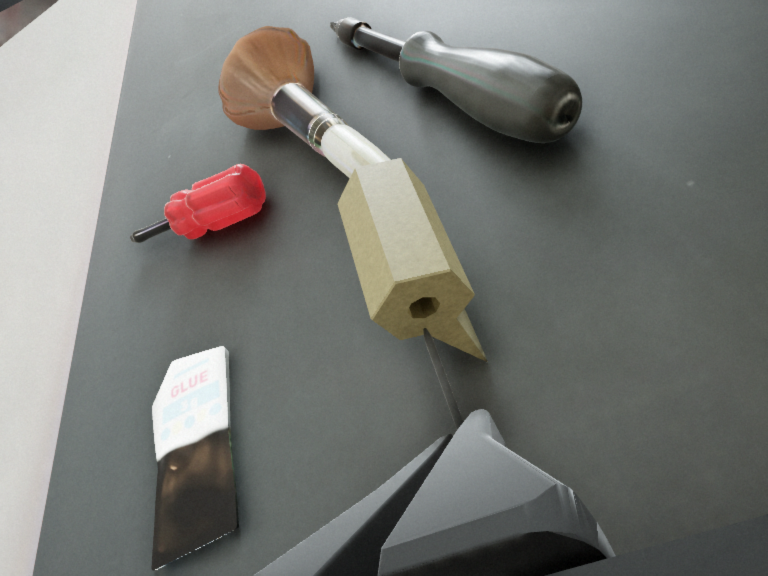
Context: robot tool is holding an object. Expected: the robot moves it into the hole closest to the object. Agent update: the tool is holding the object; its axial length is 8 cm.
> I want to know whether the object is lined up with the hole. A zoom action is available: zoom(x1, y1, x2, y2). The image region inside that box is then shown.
zoom(350, 290, 520, 460)
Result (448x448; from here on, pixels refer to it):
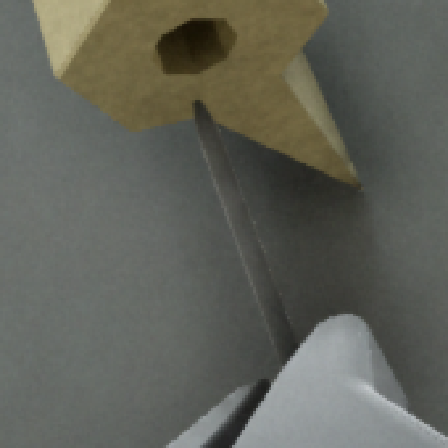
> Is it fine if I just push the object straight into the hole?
No. Tilt the object's rear end 14 degrees toward the viewer, pivoting on its leading end. Move the object 1.6 mm to the right and 4.9 mm toward the viewer. Then push it straight in.
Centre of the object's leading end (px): (196, 101)
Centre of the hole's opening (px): (194, 47)
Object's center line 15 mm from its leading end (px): (250, 248)
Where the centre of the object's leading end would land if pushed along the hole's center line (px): (189, 81)
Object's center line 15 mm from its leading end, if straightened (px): (245, 234)
